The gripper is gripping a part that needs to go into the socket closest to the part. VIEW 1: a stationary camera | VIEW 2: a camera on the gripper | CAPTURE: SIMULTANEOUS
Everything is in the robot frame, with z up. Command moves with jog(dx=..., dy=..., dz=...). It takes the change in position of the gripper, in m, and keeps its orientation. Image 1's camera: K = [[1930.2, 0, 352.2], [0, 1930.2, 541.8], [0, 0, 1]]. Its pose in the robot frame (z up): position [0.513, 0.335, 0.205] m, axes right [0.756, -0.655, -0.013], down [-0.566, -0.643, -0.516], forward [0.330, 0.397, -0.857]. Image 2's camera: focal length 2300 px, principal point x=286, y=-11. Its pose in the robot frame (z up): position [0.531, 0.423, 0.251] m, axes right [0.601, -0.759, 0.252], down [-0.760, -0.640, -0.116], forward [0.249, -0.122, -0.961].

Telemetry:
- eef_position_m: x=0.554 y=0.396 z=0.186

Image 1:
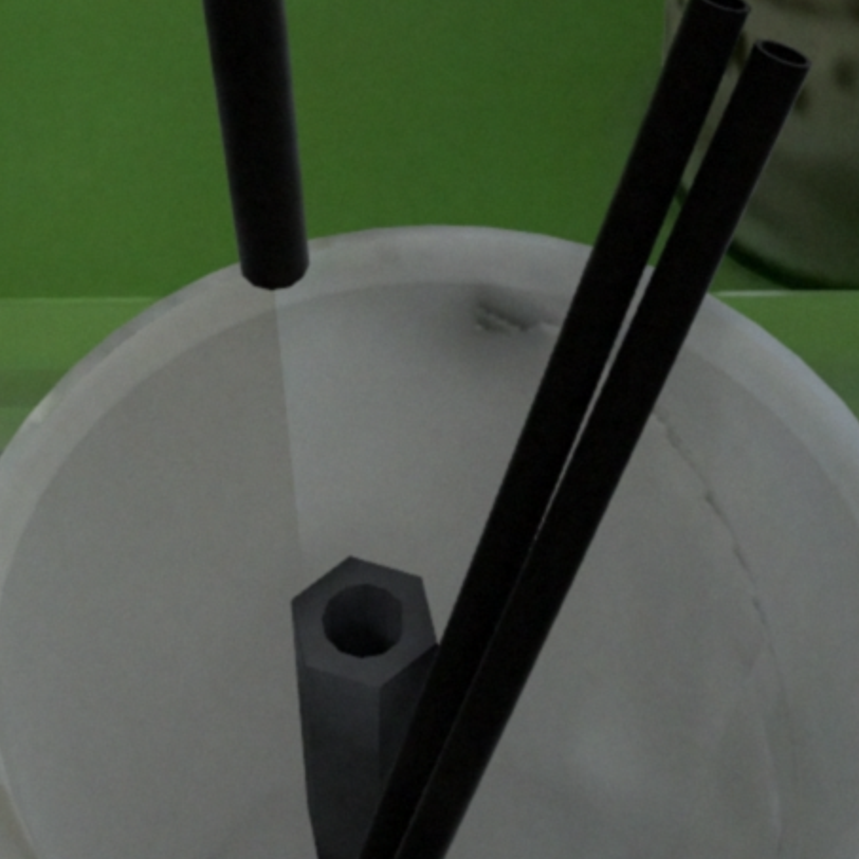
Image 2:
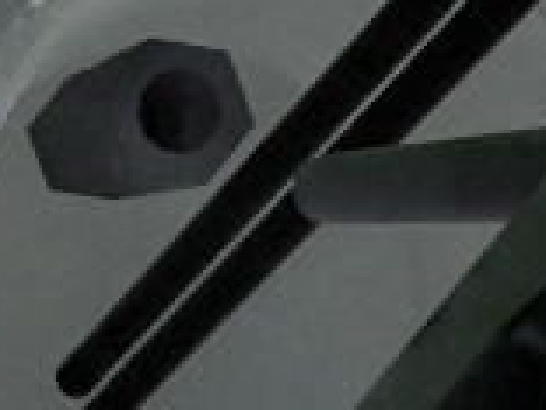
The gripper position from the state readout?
x=0.554 y=0.396 z=0.186
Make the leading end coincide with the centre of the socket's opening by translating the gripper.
jog(dx=0.009, dy=0.003, dz=-0.060)
